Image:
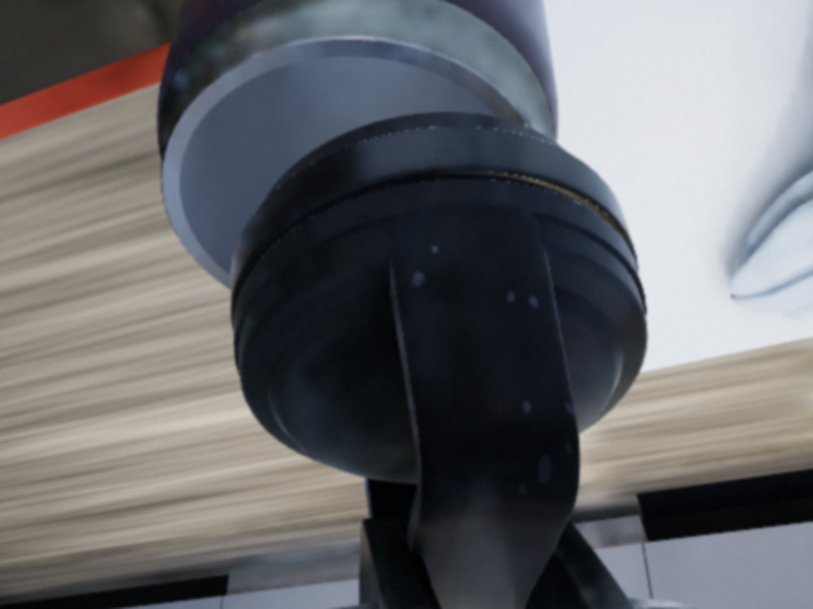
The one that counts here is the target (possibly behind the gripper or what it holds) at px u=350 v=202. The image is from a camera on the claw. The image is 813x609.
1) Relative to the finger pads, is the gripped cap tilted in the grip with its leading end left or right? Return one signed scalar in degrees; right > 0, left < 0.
0

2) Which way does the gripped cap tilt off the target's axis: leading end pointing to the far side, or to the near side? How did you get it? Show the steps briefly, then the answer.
Leading end at (422, 245)
50 mm back along its center line: (453, 460)
If it were straight, that would be at (423, 453)
The difference has a component of 7.4 px to the far side
At about 3.23 px/mm, that's 7.4 / 3.23 = 2.3 mm
Its tail end leans asin(2.3 / 50) = 3° that way, so its leading end points to the near side
Final answer: near side

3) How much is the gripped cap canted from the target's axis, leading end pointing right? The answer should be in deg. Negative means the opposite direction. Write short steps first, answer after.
Leading end at (422, 245)
50 mm back along its center line: (453, 460)
If it were straight, that would be at (423, 453)
The difference has a component of 31.1 px right
At about 5.89 px/mm, that's 31.1 / 5.89 = 5.3 mm
Its tail end leans asin(5.3 / 50) = 6° that way, so its leading end points left
Final answer: -6

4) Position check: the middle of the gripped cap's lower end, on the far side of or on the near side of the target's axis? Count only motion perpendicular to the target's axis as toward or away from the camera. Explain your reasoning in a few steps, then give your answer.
Leading end at (422, 245), target at (350, 202)
Gap along the axis ≈ 5.7 mm
Pushed straight in, it lands at (422, 226)
Its miss has a component of 22.0 px to the far side
Scale that way ≈ 3.58 px/mm
Offset = 22.0 / 3.58 = 6.1 mm
Final answer: far side
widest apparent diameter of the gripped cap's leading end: 348 px
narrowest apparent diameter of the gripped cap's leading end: 231 px
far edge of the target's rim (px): (351, 316)
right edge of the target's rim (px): (527, 205)
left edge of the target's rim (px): (179, 200)
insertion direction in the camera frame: [0.08, -0.76, 0.65]
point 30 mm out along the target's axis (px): (344, 314)
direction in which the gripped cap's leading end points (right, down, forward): [-0.03, -0.79, 0.62]
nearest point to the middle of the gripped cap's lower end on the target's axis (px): (349, 222)
